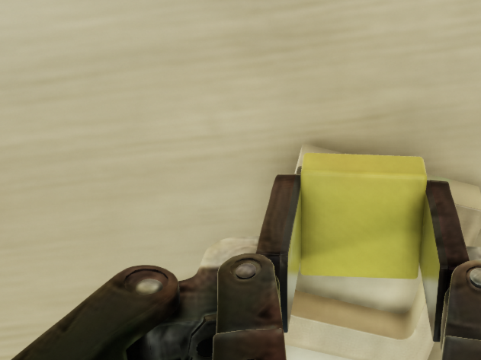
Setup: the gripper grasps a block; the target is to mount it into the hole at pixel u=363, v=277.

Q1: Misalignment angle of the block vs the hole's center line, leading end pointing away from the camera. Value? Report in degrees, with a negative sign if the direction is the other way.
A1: 0
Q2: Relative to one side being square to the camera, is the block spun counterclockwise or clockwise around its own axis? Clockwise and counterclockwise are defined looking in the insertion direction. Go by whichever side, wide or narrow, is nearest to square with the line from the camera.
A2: Clockwise
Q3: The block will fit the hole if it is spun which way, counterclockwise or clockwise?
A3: clockwise
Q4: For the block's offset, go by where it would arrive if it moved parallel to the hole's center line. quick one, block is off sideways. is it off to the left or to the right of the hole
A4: to the left
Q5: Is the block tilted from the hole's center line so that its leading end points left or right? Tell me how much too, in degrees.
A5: Left, 1 degree
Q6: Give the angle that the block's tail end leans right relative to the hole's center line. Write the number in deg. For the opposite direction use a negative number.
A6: 1
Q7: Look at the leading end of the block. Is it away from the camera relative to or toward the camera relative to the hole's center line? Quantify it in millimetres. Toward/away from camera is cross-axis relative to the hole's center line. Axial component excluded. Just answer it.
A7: Toward, 26.7 mm
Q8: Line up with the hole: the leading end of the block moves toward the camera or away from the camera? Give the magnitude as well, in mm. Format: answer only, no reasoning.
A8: Away, 26.7 mm
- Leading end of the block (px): (360, 205)
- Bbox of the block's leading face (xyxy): [302, 150, 423, 256]
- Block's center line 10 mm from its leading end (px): (361, 226)
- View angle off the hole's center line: 38 degrees
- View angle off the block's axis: 32 degrees
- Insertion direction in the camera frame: [0.03, -0.38, 0.92]
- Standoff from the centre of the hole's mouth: 3.2 mm
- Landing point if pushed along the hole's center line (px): (361, 199)
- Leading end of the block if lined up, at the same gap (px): (363, 284)
